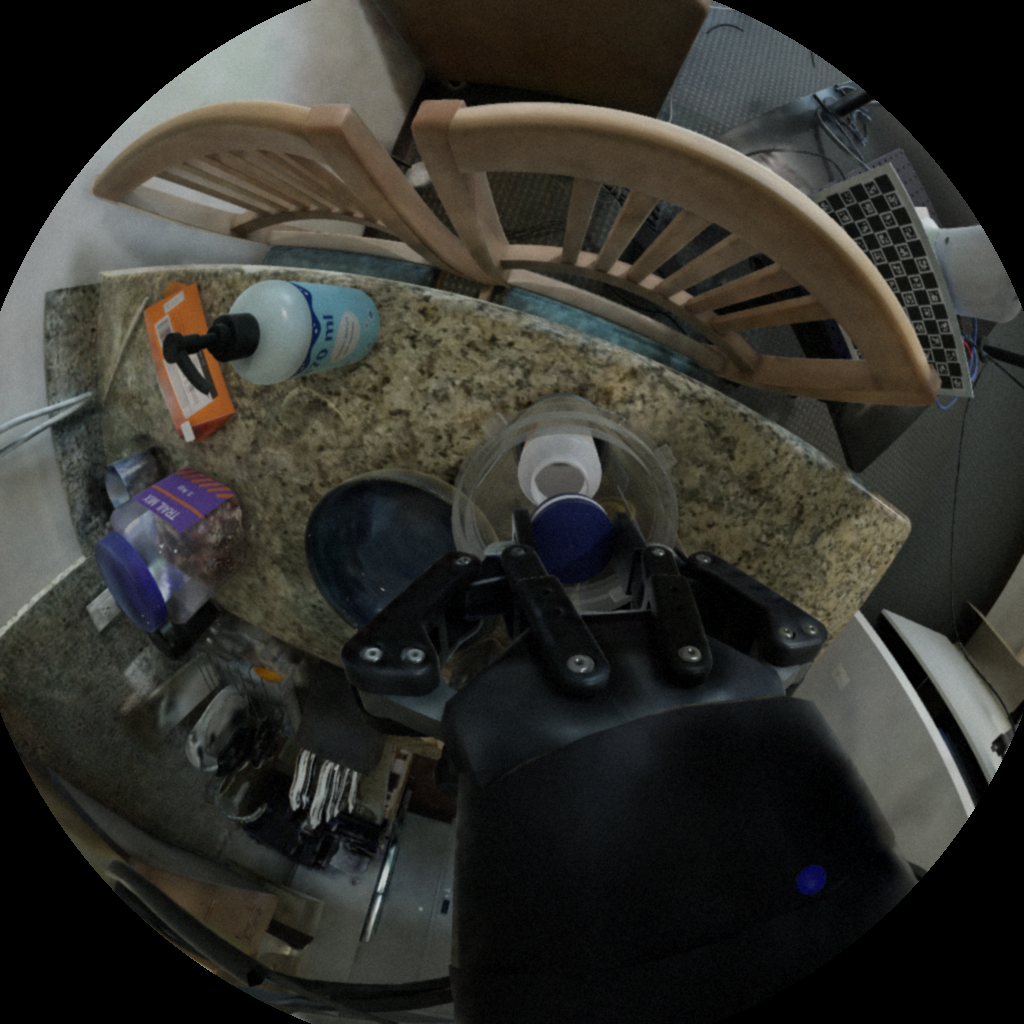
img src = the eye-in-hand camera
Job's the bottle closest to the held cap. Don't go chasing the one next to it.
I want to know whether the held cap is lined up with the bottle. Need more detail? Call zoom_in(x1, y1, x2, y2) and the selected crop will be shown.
zoom_in(480, 420, 650, 590)
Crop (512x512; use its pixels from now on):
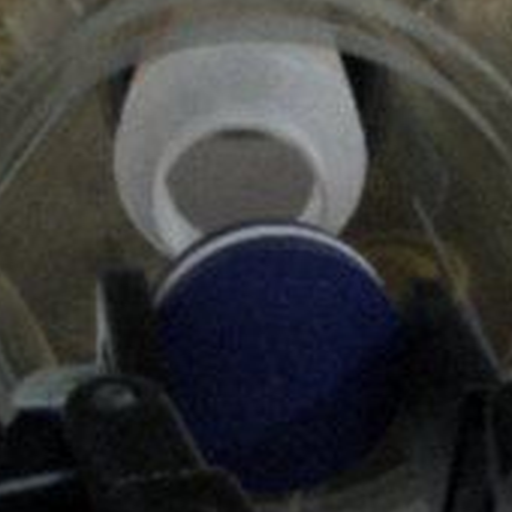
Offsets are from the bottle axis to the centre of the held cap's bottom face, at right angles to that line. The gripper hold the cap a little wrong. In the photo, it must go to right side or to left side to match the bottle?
Left side
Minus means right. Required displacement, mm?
3.8 mm
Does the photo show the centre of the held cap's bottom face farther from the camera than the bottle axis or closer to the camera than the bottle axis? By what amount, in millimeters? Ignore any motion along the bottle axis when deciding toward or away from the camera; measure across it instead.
Farther, 8.0 mm
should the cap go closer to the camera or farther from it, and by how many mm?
closer to the camera, 8.0 mm
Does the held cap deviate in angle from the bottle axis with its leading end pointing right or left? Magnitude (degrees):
Left, 8°
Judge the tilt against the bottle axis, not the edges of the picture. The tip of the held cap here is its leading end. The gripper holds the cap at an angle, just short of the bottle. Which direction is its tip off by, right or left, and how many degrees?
Left, 8 degrees
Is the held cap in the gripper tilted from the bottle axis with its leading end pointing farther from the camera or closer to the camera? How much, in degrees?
Farther, 10°
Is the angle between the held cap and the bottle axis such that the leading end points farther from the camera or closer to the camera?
Farther
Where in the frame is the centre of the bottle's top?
(240, 205)
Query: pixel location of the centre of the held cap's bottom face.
(265, 343)
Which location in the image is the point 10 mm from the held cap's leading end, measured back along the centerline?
(276, 367)
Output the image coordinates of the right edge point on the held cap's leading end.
(391, 335)
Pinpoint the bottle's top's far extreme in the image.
(242, 284)
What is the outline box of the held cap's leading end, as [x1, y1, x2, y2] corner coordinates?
[137, 218, 391, 459]
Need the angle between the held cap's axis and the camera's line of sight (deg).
22°
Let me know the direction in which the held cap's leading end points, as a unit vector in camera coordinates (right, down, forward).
[-0.01, -0.29, 0.96]
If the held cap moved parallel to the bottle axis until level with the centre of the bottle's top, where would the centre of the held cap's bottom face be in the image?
(262, 244)
